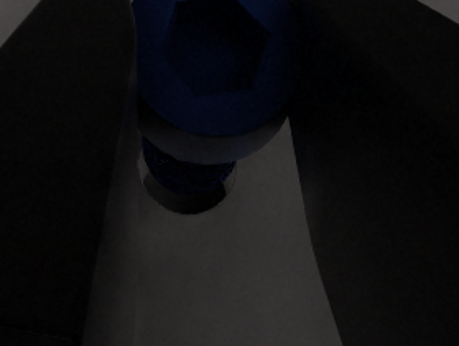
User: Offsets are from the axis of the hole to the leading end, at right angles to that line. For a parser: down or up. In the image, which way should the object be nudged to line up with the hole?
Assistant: up
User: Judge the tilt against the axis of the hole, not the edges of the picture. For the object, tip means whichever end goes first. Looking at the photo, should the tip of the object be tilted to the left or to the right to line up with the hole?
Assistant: To the right.
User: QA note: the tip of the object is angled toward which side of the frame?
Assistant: Left
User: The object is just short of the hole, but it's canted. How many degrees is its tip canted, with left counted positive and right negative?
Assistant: +1.6°
